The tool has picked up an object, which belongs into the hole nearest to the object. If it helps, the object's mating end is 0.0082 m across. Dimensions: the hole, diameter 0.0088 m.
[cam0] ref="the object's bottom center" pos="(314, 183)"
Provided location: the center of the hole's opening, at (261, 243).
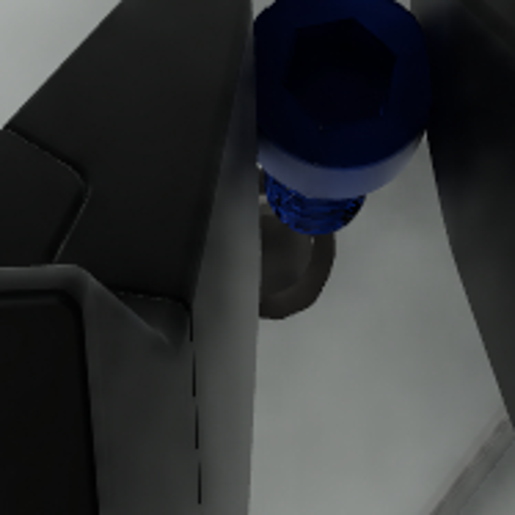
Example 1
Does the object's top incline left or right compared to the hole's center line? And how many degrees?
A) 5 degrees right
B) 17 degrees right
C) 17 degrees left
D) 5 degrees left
A
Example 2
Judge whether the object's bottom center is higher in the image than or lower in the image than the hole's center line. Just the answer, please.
higher
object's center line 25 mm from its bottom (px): (335, 86)
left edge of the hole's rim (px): (210, 244)
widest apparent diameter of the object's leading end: 105 px
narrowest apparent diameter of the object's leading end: 100 px
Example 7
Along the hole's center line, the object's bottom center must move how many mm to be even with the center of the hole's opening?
Can't tell exactly from nearly end-on: roughly 3 to 18 mm. A side view would settle it.
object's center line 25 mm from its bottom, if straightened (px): (301, 95)
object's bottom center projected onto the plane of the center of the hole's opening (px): (319, 219)
